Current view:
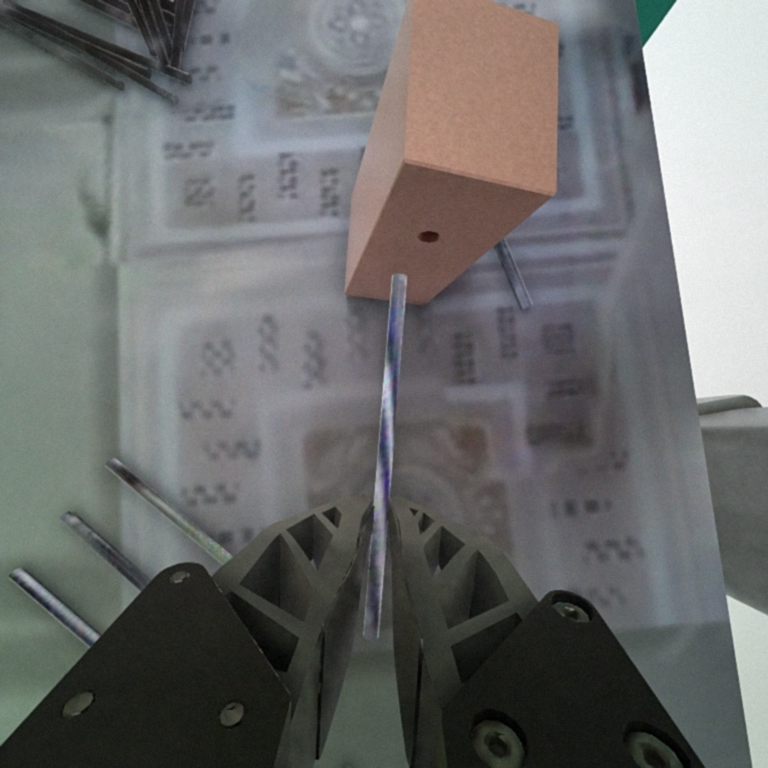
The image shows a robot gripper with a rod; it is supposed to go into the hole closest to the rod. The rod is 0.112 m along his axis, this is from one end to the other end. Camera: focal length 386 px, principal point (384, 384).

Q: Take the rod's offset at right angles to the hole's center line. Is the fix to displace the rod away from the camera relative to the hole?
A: No

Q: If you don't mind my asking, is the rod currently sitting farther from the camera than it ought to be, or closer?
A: farther

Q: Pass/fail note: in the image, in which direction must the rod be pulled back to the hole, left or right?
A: Right

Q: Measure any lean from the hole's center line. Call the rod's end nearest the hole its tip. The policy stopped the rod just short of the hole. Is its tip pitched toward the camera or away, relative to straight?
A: Its tip is pitched toward the camera.

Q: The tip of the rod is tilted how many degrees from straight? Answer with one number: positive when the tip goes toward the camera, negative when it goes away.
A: +5°

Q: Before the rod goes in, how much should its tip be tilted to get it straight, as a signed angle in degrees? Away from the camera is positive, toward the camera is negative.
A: +5°
